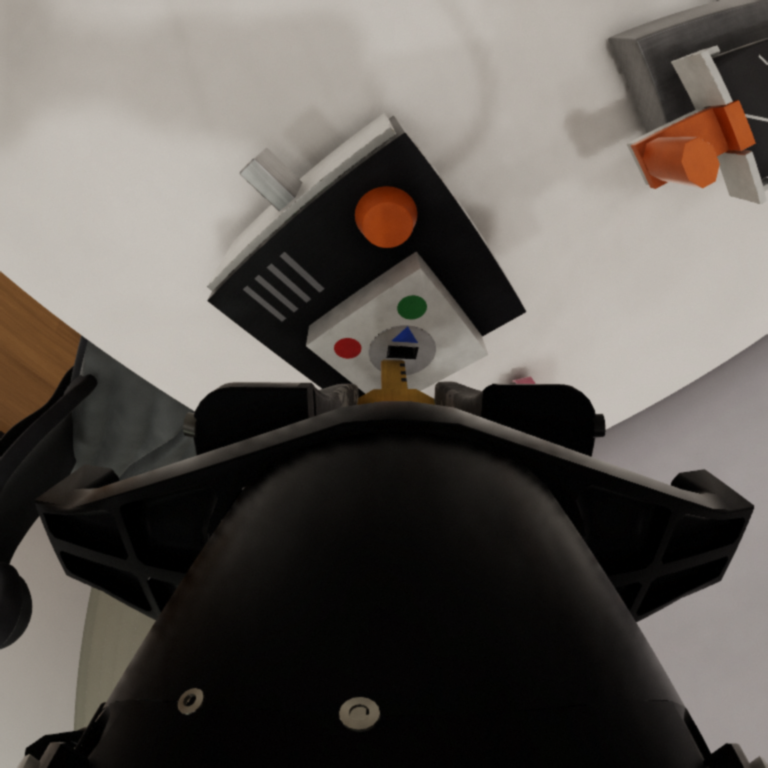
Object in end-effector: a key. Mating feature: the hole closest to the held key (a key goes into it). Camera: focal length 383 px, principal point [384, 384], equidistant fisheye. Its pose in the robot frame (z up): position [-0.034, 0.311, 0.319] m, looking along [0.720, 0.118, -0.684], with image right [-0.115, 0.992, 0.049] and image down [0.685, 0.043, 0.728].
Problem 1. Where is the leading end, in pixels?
[392, 361]

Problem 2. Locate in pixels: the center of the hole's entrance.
[402, 352]

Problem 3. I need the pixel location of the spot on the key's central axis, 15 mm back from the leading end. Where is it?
[393, 380]

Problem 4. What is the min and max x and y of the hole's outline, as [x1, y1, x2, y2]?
[388, 346, 417, 358]

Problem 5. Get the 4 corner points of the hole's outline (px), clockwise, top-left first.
[389, 346], [417, 348], [414, 358], [388, 356]

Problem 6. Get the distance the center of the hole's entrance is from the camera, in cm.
16.9 cm

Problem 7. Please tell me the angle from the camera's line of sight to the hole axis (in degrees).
42.4

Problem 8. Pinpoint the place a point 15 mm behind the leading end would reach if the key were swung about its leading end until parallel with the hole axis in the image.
[394, 387]

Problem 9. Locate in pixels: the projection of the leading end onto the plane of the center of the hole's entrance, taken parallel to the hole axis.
[391, 352]

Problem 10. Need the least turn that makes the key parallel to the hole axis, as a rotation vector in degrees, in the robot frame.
[-3, 12, 0]

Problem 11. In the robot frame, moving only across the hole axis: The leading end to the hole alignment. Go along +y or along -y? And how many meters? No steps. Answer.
0.0048 m +y

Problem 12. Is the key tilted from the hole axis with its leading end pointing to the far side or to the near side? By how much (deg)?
12.8° to the far side

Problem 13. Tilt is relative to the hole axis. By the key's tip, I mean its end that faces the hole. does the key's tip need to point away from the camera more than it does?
no

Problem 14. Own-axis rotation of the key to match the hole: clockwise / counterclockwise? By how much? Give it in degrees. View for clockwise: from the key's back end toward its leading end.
6.1° clockwise

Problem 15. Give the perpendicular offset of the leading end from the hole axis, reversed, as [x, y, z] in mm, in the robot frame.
[-0.4, 4.8, 0.0]

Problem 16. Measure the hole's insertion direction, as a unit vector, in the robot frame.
[0.00, 0.00, -1.00]

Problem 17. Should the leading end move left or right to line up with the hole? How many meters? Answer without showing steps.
0.0047 m right

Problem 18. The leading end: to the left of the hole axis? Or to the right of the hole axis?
left
